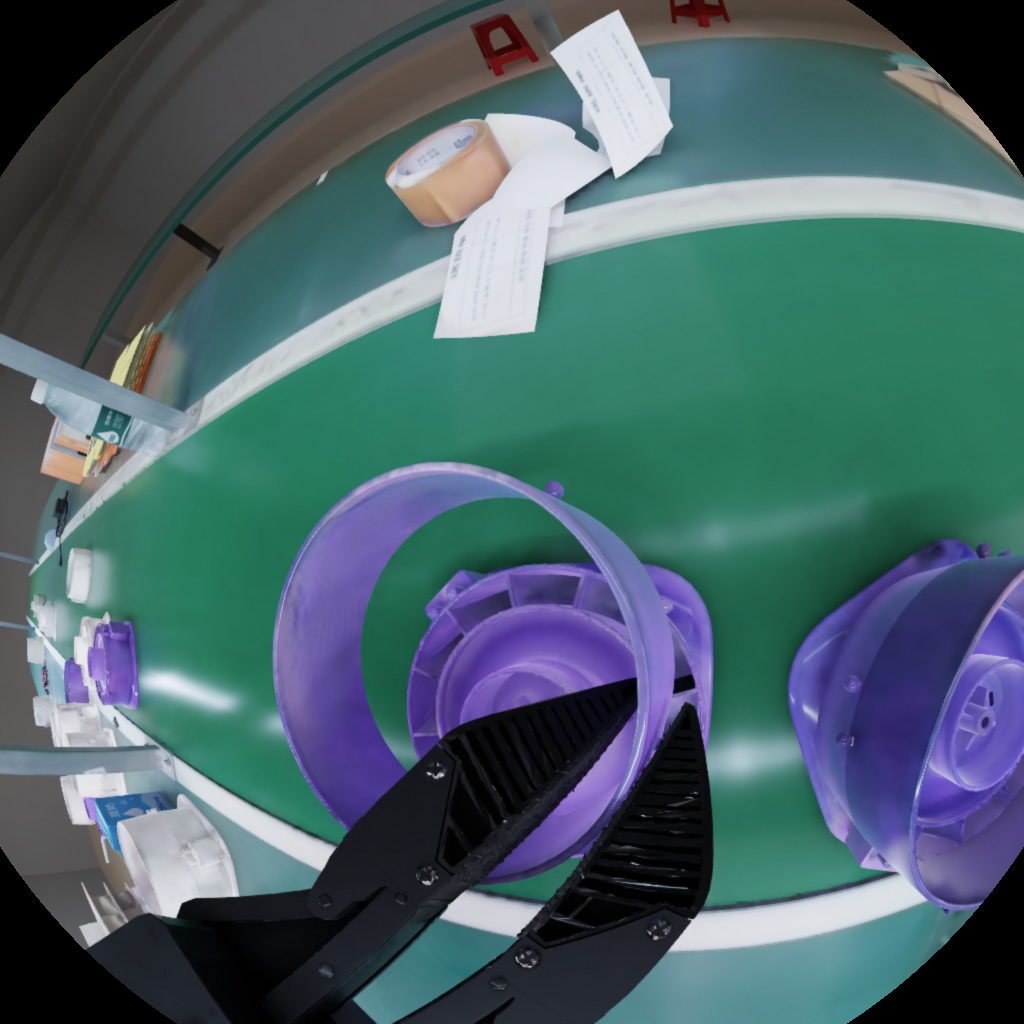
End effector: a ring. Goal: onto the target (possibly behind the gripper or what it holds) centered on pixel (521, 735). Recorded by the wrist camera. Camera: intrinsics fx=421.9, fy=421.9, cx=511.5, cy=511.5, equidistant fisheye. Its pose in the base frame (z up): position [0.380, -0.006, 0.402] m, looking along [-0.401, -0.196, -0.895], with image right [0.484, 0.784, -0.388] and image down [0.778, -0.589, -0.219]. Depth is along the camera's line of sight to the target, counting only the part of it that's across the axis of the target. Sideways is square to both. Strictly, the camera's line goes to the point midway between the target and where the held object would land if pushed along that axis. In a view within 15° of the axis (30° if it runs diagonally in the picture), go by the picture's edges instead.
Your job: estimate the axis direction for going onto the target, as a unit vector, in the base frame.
[0.00, 0.00, -1.00]

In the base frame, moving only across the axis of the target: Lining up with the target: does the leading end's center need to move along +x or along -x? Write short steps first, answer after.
Move toward the bottom of the picture ≈ 27.4 mm, along [1.00, -0.07, 0.00]
Move to the far side ≈ 1.3 mm, along [-0.07, -1.00, 0.00]
x: 27.4 × 1.0 + 1.3 × -0.07 = 27.3 mm
Final answer: +x

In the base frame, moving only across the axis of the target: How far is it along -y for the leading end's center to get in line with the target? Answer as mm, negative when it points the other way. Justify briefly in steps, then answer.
Move toward the bottom of the picture ≈ 27.4 mm, along [1.00, -0.07, 0.00]
Move to the far side ≈ 1.3 mm, along [-0.07, -1.00, 0.00]
y: 27.4 × -0.07 + 1.3 × -1.0 = -3.2 mm
Final answer: 3.2

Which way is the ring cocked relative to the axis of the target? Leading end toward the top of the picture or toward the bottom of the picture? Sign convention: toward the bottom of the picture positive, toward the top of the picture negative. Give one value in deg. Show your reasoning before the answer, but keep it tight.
Leading end at [490, 666]
30 mm back along its center line: [446, 677]
If it were straight, that would be at [445, 676]
The difference has a component of 1.5 px toward the bottom of the picture
At about 3.37 px/mm, that's 1.5 / 3.37 = 0.4 mm
Its rear end leans asin(0.4 / 30) = 1° that way, so its leading end points toward the top of the picture
Final answer: -1
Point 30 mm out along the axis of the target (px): [482, 760]
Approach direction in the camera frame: [0.39, 0.22, 0.90]
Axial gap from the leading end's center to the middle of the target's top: 1.0 mm
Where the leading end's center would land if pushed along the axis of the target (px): [491, 665]
